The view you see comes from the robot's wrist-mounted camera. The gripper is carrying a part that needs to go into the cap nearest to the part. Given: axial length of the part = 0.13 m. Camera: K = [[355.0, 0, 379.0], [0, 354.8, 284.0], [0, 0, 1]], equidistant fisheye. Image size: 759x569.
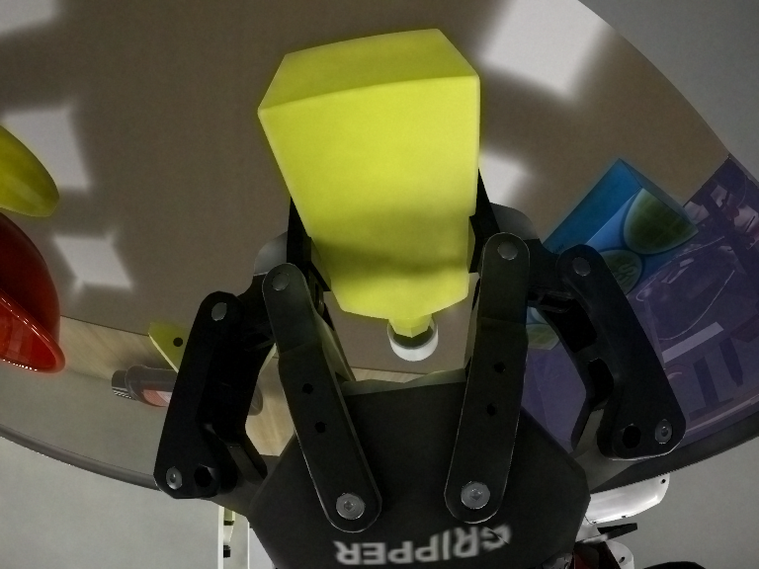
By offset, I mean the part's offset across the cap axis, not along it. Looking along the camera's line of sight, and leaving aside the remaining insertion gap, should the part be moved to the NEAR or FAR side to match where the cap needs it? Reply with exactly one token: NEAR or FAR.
NEAR
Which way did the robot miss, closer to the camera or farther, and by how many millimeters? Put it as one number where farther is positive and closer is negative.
+2 mm
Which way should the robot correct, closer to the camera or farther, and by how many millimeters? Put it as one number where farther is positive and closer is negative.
-2 mm
